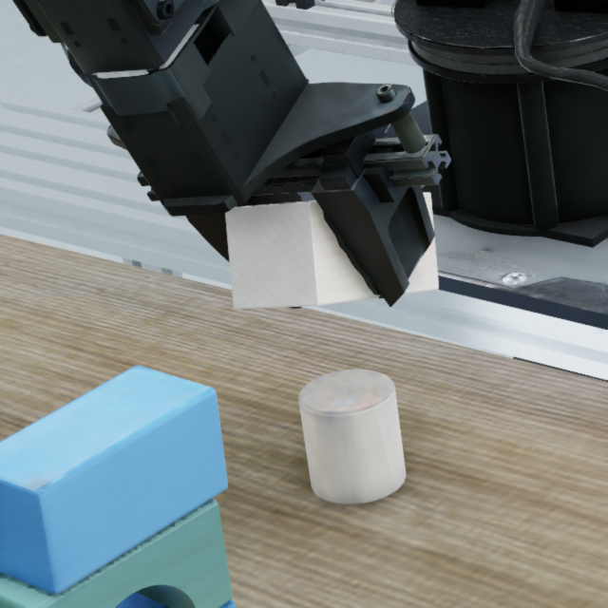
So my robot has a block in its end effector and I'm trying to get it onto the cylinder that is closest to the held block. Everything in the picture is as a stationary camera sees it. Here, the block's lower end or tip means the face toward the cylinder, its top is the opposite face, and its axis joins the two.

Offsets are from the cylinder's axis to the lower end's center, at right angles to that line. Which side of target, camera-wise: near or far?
Near.
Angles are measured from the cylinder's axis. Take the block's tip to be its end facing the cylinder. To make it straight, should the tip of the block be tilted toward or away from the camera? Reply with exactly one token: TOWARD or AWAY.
AWAY
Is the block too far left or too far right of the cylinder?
right
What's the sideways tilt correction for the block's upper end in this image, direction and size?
Left, 4°
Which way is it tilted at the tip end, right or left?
left
